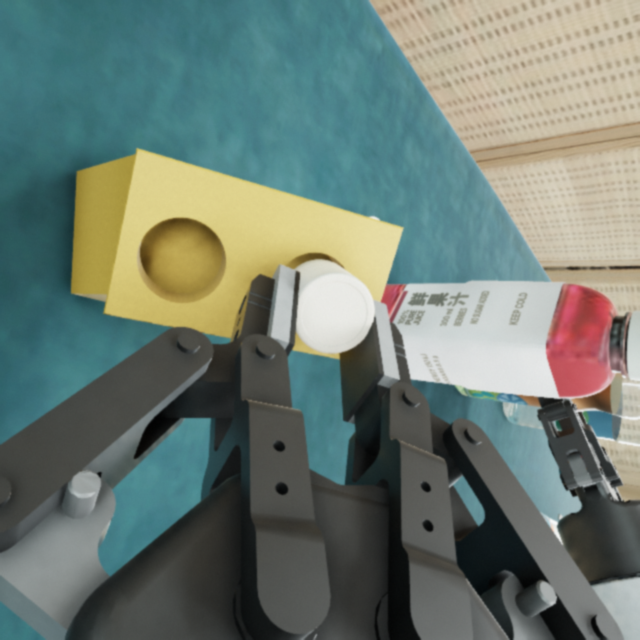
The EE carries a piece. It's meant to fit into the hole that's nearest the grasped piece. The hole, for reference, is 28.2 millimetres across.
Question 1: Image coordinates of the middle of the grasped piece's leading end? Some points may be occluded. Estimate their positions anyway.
(318, 295)
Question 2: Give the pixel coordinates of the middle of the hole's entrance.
(313, 292)
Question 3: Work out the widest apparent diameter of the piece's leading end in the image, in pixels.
73 px
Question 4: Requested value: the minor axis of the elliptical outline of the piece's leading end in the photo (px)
69 px
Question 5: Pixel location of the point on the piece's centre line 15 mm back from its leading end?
(327, 305)
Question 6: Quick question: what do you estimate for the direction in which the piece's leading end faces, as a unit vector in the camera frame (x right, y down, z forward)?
[-0.20, -0.27, 0.94]
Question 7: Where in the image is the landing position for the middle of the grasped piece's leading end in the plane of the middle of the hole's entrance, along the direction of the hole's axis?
(313, 291)
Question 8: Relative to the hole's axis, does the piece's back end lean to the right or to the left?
left
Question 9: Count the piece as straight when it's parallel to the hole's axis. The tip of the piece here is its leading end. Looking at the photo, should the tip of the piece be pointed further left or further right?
It should be pointed further left.
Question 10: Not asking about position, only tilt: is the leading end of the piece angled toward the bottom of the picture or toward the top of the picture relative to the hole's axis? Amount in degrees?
0 degrees
